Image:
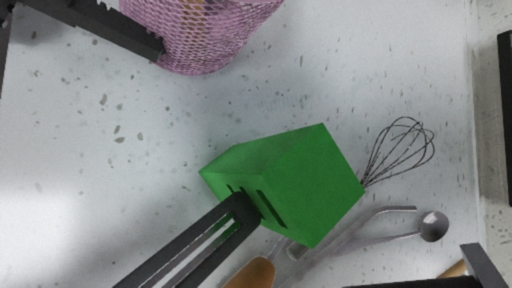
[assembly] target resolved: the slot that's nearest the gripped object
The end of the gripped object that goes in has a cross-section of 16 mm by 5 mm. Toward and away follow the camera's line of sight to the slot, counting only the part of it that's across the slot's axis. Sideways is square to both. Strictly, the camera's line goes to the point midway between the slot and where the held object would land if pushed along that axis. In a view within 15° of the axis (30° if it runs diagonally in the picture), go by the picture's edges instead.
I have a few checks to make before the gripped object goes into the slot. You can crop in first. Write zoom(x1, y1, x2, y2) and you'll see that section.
zoom(160, 150, 290, 280)
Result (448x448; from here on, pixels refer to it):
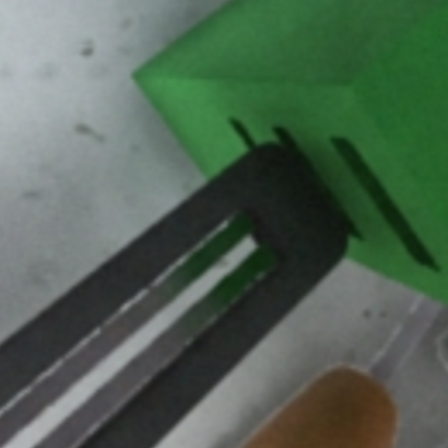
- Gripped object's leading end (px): (311, 189)
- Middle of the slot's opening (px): (317, 183)
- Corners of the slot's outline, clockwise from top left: (269, 125), (285, 127), (367, 243), (347, 235)
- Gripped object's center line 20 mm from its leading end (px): (186, 299)
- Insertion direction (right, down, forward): [0.74, -0.57, 0.37]
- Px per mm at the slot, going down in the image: 8.7
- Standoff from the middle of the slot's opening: 1.1 mm
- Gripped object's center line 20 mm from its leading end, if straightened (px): (173, 310)
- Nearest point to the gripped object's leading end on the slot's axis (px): (310, 189)
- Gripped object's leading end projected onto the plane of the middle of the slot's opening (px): (318, 183)

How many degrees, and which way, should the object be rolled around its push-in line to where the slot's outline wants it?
14° clockwise.

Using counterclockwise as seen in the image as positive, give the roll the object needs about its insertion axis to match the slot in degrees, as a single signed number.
-14

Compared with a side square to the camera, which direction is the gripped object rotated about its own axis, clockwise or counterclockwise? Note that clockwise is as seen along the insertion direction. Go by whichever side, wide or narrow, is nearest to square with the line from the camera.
Clockwise

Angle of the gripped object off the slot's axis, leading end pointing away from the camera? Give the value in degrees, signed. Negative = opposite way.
22

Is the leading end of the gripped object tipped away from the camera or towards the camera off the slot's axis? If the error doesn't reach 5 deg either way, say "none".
Away
